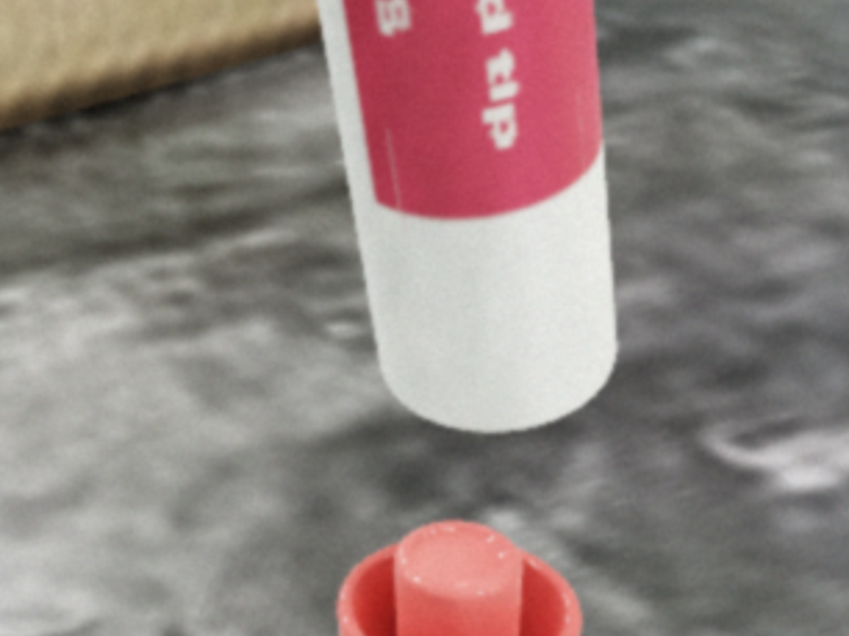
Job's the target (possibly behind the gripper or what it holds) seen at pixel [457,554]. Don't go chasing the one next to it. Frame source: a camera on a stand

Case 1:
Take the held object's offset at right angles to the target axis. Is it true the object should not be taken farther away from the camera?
Yes
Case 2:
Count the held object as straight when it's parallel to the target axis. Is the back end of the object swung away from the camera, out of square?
No
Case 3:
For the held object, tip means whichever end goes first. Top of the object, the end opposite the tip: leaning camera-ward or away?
Camera-ward
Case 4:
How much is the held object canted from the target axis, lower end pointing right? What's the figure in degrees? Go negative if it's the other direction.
+6
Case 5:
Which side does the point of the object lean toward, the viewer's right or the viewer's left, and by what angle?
The viewer's right, 6°
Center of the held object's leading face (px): (497, 357)
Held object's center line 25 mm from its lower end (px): (462, 70)
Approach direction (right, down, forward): [0.08, 0.91, 0.41]
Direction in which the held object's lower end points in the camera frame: [0.22, 0.81, 0.54]
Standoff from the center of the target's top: 16.9 mm
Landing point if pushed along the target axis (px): (494, 547)
